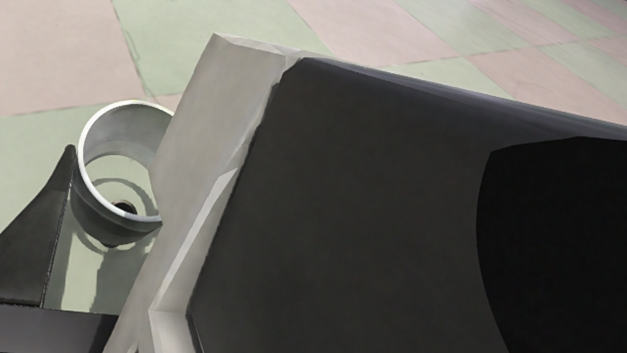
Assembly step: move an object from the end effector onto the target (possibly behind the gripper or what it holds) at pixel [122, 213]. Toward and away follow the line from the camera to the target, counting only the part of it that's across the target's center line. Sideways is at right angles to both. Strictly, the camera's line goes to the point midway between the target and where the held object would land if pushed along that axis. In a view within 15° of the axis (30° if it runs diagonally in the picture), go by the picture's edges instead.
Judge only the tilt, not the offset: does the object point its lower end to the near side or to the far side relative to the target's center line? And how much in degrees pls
7.8° to the far side

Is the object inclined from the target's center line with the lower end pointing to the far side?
yes

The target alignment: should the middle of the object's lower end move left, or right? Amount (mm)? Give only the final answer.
7.6 mm right

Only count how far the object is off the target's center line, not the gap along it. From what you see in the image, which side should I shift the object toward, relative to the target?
The right

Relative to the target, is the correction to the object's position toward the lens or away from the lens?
Toward the lens

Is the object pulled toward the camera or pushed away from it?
pushed
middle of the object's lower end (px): (117, 195)
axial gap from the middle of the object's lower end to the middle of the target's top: 5.6 mm
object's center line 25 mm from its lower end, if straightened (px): (127, 174)
